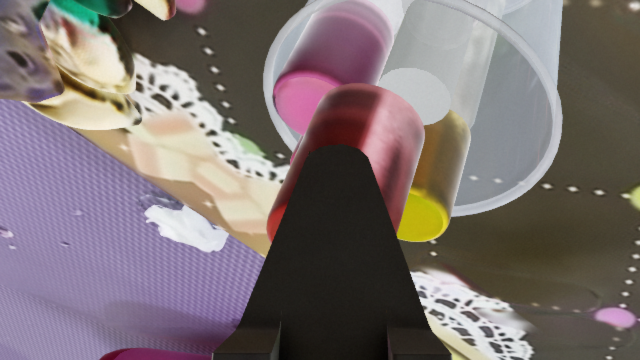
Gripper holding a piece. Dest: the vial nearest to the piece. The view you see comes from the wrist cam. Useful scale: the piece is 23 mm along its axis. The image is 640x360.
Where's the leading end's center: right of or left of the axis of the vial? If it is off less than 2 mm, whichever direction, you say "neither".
Left
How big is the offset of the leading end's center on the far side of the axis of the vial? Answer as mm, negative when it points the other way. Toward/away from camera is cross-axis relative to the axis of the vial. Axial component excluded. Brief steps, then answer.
Leading end at (369,126), vial at (413,97)
Gap along the axis ≈ 13.1 mm
Pushed straight on, it lands at (390,71)
Its miss has a component of 17.2 px closer to the camera
Scale that way ≈ 4.58 px/mm
Offset = 17.2 / 4.58 = 3.8 mm
So: -3.8
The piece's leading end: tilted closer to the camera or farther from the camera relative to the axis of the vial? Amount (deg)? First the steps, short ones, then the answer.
Leading end at (369,126)
10 mm back along its center line: (351,174)
If it were straight, that would be at (351,174)
The difference has a component of 0.0 px farther from the camera
At about 4.5 px/mm, that's 0.0 / 4.5 = 0.0 mm
Its tail end leans asin(0.0 / 10) = 0° that way
So: 0°
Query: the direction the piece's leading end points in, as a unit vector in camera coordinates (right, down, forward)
[0.30, -0.73, 0.62]
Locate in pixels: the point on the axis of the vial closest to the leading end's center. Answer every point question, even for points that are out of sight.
(394,153)
